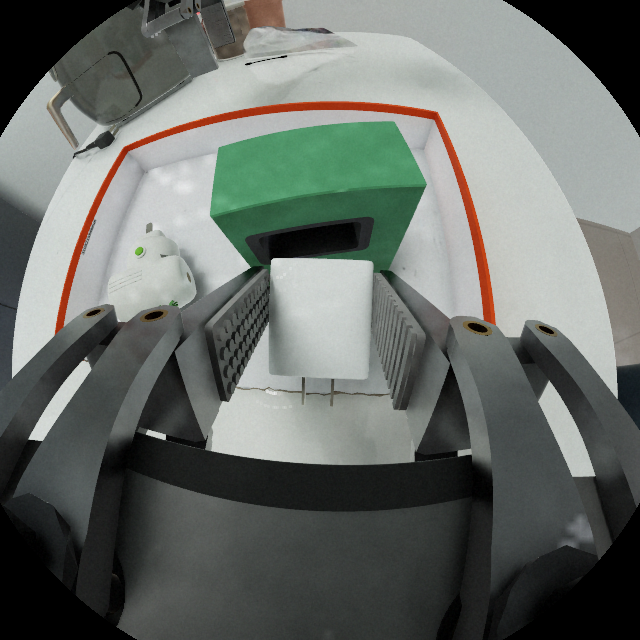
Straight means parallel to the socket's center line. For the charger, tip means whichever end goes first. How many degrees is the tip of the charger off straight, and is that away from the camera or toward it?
15°, toward the camera
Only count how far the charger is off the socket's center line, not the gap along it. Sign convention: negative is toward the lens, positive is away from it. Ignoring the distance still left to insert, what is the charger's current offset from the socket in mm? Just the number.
4
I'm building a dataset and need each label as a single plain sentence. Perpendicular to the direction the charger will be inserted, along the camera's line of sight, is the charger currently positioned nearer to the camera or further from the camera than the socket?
It is positioned further from the camera.
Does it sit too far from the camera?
Yes.
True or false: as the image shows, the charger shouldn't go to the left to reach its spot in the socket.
False
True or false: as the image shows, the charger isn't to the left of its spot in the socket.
True
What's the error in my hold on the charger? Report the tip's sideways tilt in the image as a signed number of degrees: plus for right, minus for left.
11°
